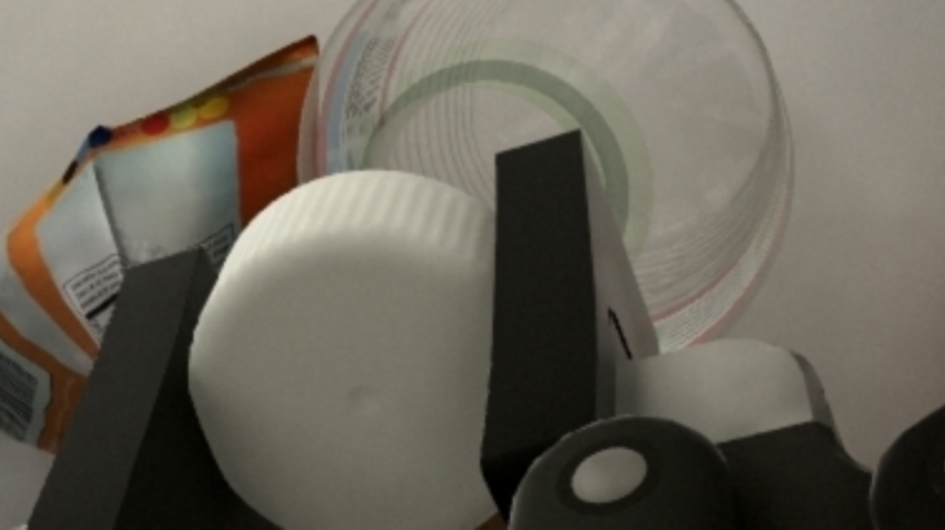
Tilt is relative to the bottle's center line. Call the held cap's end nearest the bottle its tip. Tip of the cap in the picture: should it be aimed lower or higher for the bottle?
lower
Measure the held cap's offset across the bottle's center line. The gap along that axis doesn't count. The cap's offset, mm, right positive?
-2.5 mm
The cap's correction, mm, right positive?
2.5 mm
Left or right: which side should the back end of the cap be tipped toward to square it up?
Left
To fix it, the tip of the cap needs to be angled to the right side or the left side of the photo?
It needs to be angled to the right side.
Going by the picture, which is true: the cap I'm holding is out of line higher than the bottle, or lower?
lower
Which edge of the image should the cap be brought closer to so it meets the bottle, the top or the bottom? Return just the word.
top
